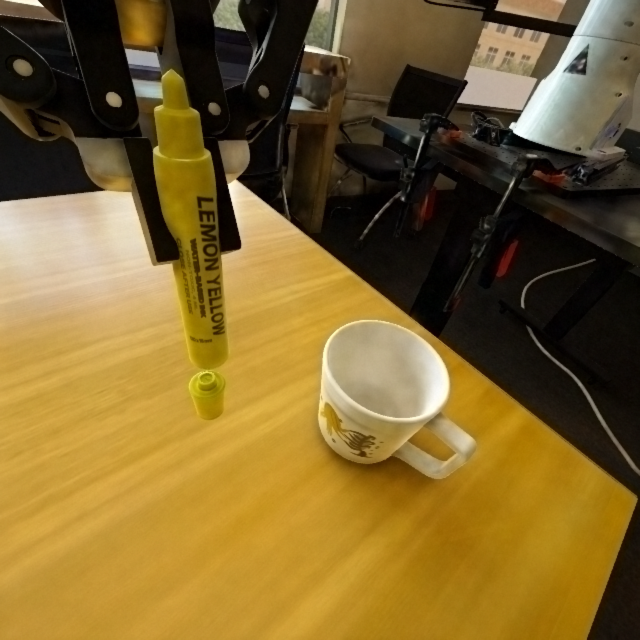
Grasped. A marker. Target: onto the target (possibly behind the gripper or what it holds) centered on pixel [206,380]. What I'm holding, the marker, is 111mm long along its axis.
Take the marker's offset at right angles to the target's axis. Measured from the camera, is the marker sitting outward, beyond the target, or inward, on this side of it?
Inward

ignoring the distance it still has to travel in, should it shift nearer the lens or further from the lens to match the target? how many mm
further from the lens, 1.6 mm

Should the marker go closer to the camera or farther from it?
Farther

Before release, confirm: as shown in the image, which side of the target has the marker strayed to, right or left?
Right

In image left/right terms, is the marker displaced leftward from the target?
No
